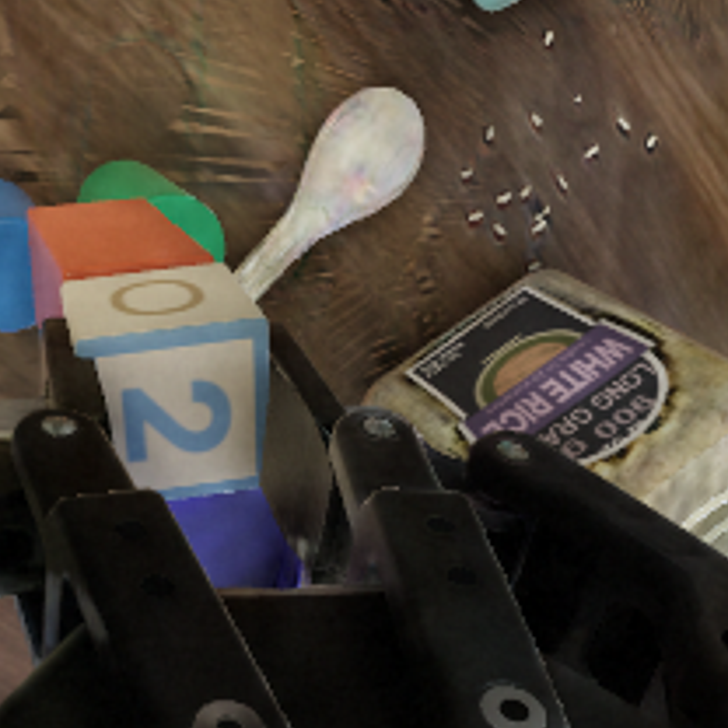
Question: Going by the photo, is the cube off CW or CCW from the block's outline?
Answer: It's off 3° CCW.

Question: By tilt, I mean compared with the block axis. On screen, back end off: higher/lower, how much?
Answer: Lower, 2°

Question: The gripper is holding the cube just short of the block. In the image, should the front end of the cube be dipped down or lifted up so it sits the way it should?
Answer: down

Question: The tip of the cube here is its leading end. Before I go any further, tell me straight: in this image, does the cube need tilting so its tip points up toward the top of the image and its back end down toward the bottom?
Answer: No

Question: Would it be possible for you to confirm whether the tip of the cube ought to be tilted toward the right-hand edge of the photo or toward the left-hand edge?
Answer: It ought to be tilted toward the left-hand edge.

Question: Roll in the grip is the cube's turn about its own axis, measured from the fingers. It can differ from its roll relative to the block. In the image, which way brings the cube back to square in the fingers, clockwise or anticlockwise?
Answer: clockwise

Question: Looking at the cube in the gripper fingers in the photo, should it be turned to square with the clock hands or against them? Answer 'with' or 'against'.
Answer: with

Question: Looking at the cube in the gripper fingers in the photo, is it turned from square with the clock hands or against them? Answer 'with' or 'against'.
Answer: against
